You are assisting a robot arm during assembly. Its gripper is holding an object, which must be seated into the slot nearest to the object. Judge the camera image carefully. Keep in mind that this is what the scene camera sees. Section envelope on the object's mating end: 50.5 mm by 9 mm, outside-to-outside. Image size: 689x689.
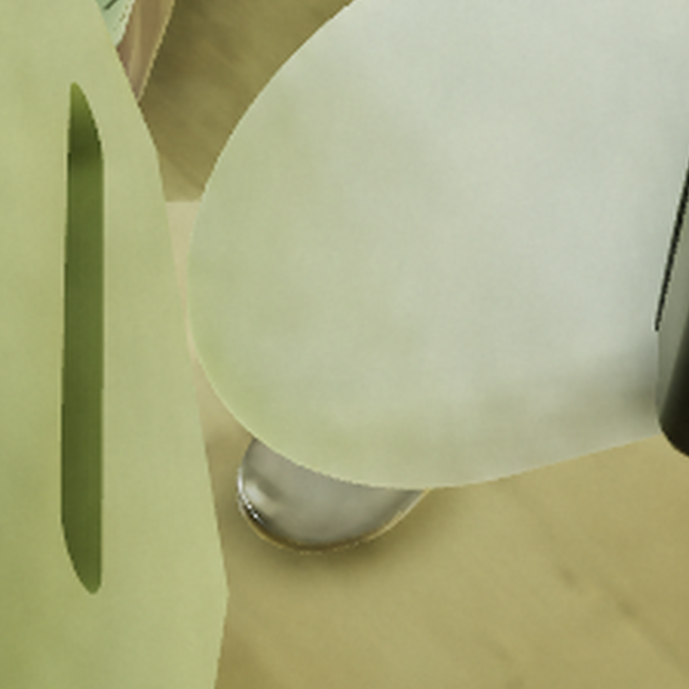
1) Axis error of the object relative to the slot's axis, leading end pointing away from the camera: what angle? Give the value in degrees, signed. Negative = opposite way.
19
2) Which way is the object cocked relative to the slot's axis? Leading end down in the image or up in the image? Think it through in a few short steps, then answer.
Leading end at (197, 288)
30 mm back along its center line: (532, 155)
If it were straight, that would be at (564, 214)
The difference has a component of 61.7 px up in the image
At about 13.14 px/mm, that's 61.7 / 13.14 = 4.7 mm
Its tail end leans asin(4.7 / 30) = 9° that way, so its leading end points down in the image
Answer: down
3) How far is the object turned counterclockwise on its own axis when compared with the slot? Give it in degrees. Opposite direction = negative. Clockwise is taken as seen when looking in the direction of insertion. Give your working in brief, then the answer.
Across its leading end, its midline runs from (173, 265) to (220, 310)
Matched to the slot, that would run from (173, 266) to (220, 309)
So it's rolled about 1° clockwise
Answer: -1
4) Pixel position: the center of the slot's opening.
(84, 310)
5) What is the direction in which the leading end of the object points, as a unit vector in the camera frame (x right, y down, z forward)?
[-0.79, 0.31, 0.53]
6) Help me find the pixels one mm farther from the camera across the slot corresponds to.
2.9
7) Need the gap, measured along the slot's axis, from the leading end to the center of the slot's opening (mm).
9.7
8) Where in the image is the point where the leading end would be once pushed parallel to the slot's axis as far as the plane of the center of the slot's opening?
(86, 310)
